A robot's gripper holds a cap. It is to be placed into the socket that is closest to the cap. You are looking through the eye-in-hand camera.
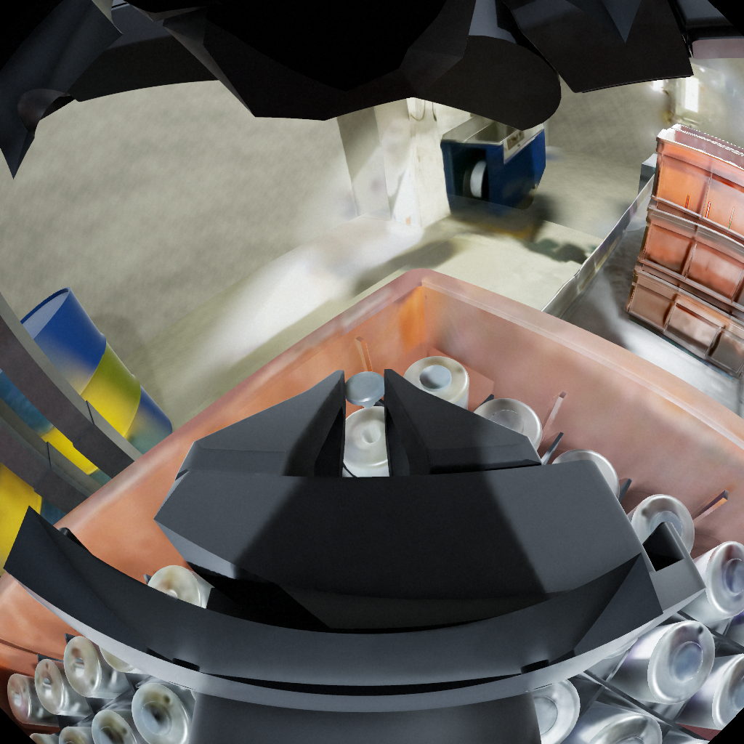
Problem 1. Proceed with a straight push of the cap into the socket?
No. Tilt the cap's rear end 4.4° nearer to the camera, pivoting on its lower end. Shift the cap 0.003 m to the left and 0.004 m further from the camera. Then push it straight in.

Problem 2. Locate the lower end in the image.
[368, 402]

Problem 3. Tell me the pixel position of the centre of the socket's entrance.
[370, 434]

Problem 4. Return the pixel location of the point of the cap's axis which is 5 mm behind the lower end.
[366, 393]

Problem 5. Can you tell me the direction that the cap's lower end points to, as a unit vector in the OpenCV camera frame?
[0.17, 0.74, 0.65]

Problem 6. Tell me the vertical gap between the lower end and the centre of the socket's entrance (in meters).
0.026 m

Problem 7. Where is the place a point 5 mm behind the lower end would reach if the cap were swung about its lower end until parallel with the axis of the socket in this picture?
[366, 394]

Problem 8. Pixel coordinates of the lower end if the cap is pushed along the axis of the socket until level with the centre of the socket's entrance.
[379, 438]
